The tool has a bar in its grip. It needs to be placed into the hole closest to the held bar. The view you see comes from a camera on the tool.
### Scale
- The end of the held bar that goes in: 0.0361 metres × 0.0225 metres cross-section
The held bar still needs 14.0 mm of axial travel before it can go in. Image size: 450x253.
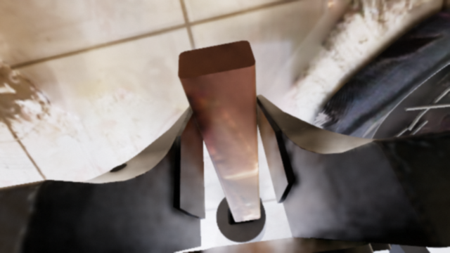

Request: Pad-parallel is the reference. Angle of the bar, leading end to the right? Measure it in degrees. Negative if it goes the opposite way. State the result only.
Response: 1
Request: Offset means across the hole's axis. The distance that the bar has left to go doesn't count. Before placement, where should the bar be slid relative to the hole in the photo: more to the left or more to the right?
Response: It should be slid more to the left.
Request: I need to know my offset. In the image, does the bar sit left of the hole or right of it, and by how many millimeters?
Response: Right of it, 9 mm
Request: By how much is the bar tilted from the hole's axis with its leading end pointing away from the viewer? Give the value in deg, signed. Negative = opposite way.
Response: 1
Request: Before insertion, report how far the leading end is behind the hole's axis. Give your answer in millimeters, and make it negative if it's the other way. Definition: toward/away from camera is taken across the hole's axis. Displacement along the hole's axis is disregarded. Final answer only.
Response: -3
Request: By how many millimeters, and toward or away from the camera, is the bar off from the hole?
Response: 3 mm toward the camera.
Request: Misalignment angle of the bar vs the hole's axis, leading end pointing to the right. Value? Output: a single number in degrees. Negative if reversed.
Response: -1
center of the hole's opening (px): (240, 214)
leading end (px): (246, 212)
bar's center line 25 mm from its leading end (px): (245, 206)
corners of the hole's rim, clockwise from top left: (227, 208), (251, 205), (254, 221), (228, 225)
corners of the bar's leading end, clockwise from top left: (232, 206), (257, 202), (261, 218), (234, 222)
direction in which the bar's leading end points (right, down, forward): [0.14, 0.60, 0.79]
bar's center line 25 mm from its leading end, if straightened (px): (244, 206)
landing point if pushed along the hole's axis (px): (247, 215)
